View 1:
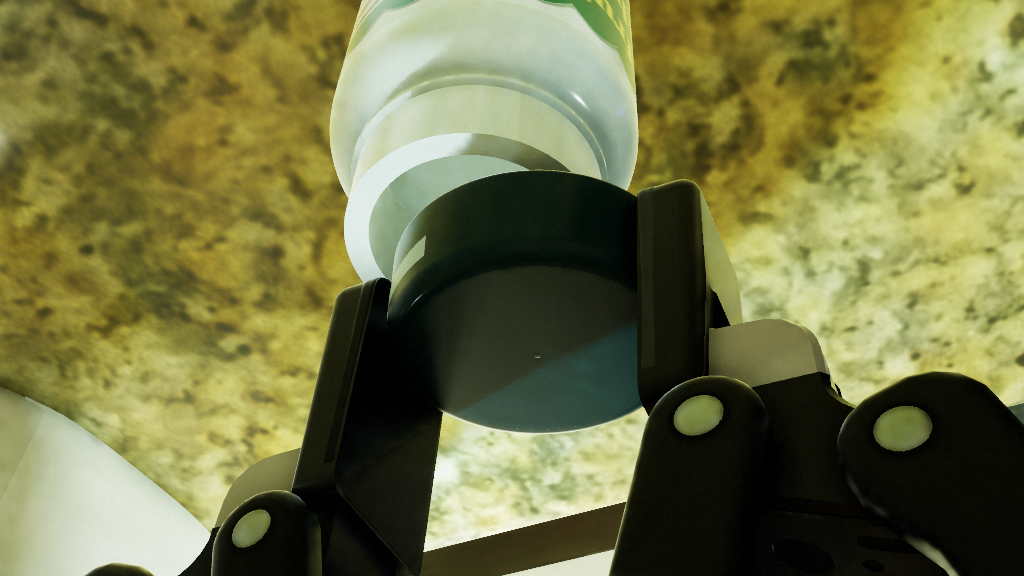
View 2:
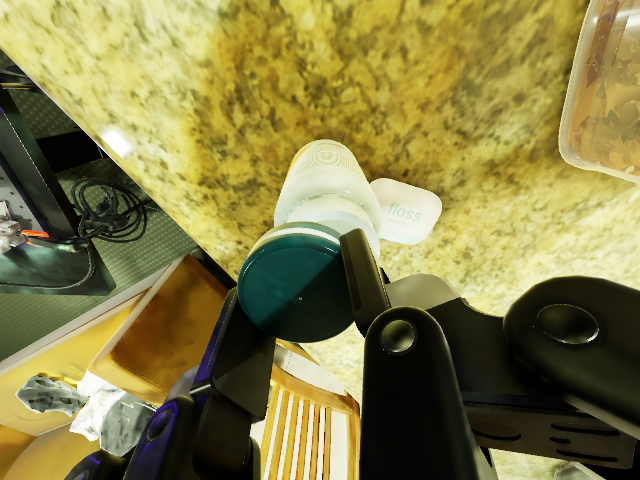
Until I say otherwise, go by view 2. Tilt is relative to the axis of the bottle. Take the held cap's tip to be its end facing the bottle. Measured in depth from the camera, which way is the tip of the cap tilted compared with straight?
Away from the camera
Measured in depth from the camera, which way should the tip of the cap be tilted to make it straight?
Toward the camera
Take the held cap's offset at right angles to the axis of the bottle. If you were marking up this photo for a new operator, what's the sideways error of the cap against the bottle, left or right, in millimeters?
Left, 9 mm
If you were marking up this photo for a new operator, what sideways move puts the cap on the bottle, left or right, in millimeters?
Right, 9 mm
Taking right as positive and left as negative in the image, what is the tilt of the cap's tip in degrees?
2°
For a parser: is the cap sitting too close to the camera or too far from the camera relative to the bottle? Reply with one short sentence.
It is too far from the camera.
